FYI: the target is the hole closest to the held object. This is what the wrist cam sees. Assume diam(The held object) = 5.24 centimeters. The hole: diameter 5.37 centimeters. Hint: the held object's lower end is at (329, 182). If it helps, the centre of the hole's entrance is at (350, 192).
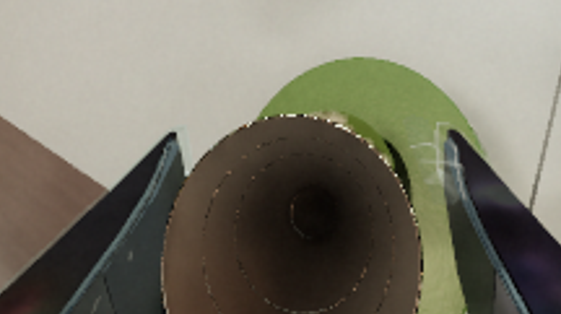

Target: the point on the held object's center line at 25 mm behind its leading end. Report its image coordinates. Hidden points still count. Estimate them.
(325, 189)
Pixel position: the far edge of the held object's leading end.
(265, 164)
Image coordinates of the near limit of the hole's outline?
(410, 211)
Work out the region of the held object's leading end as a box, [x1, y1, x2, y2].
[262, 110, 396, 261]
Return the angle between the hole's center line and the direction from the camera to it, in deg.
19
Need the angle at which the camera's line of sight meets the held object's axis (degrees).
6
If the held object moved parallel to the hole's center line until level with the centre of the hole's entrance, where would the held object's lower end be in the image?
(352, 189)
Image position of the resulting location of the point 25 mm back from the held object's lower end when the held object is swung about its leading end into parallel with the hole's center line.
(305, 174)
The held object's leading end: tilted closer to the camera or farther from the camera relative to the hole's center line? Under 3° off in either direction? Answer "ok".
Farther
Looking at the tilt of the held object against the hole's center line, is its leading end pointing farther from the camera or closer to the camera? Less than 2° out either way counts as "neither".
Farther
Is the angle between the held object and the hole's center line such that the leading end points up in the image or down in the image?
Up
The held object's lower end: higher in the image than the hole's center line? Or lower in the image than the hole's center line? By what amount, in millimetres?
1.3 mm higher
